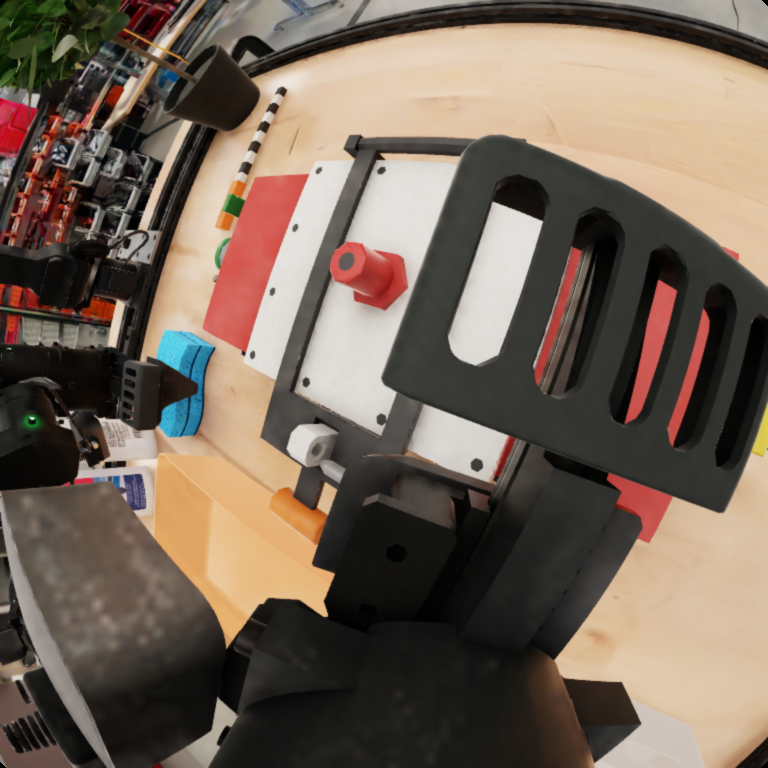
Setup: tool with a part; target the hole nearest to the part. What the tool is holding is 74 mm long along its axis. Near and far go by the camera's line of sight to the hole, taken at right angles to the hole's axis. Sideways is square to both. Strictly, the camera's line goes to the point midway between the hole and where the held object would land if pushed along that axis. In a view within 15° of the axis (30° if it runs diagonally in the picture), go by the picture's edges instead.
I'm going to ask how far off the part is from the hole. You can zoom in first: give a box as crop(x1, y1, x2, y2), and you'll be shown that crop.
crop(270, 420, 370, 520)
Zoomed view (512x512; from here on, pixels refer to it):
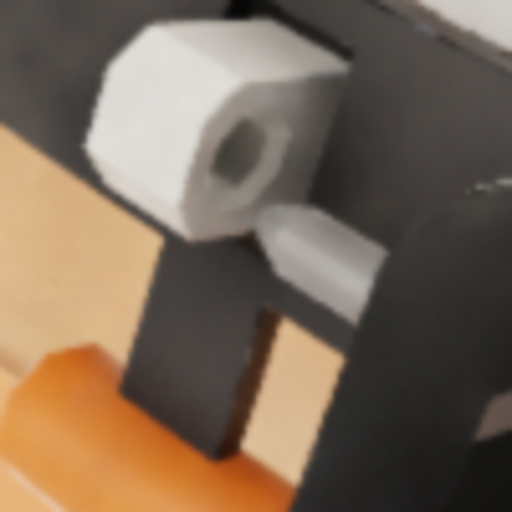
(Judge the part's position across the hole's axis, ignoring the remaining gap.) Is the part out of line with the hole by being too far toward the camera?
Yes
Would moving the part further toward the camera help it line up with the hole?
No
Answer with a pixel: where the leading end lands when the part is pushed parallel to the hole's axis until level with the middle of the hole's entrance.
[215, 189]
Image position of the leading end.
[262, 219]
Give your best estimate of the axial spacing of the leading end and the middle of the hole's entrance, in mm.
5.7 mm
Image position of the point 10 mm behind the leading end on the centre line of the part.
[348, 273]
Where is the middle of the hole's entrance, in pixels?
[247, 158]
